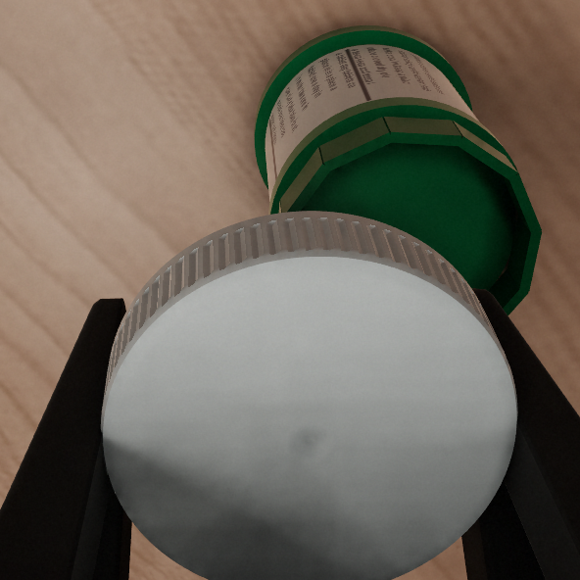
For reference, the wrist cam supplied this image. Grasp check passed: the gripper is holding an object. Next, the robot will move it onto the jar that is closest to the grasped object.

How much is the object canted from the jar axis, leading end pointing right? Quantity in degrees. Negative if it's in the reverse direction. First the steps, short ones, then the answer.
Leading end at [302, 389]
10 mm back along its center line: [311, 448]
If it were straight, that would be at [309, 449]
The difference has a component of 2.2 px right
At about 10.39 px/mm, that's 2.2 / 10.39 = 0.2 mm
Its rear end leans asin(0.2 / 10) = 1° that way, so its leading end points left
Answer: -1
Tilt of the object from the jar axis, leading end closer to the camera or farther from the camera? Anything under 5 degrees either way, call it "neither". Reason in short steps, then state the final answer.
If it were straight, the object would be seen about 35° from end-on
It's seen about 34° from end-on
Its rear end leans 35 - 34 = 1° closer to the camera, so its leading end points farther from the camera
Answer: neither
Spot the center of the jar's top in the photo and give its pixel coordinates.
[407, 256]
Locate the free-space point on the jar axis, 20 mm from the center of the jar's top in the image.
[437, 336]
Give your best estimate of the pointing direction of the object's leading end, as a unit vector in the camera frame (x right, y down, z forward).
[-0.04, -0.41, 0.91]
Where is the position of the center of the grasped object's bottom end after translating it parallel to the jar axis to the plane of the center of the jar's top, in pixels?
[288, 266]
